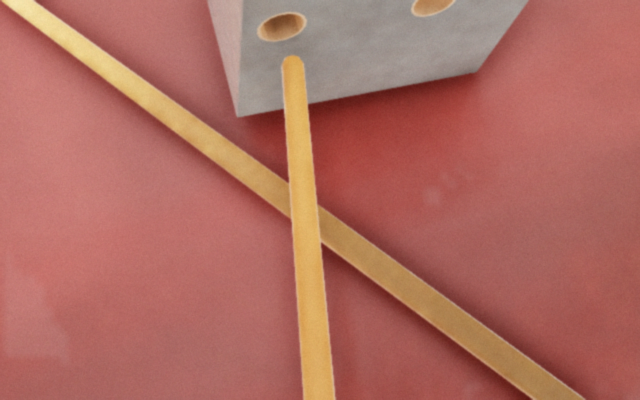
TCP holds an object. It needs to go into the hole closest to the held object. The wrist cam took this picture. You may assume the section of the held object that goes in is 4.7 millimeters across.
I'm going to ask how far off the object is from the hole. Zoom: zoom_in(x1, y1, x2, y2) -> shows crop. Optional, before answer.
zoom_in(200, 0, 400, 200)
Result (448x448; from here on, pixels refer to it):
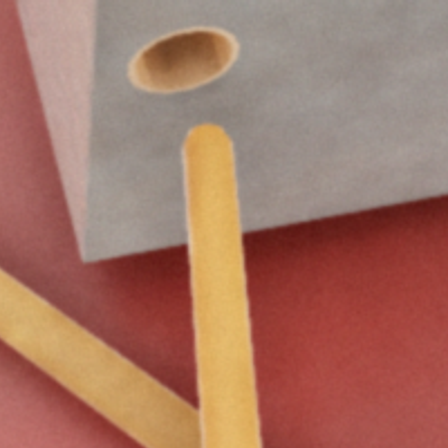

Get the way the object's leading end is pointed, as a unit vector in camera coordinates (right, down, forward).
[-0.08, -0.96, 0.27]

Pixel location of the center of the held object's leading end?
[206, 132]

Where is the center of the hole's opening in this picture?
[183, 61]

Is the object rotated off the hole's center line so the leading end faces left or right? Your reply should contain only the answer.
right

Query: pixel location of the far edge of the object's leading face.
[209, 144]

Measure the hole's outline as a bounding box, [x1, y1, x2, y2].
[134, 30, 232, 89]

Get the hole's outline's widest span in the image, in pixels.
101 px

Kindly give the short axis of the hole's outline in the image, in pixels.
52 px

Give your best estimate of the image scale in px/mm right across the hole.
11.8

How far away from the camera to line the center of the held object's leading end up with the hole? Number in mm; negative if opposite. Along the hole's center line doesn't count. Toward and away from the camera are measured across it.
-3

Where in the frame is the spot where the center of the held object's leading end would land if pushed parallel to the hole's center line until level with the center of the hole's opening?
[191, 79]
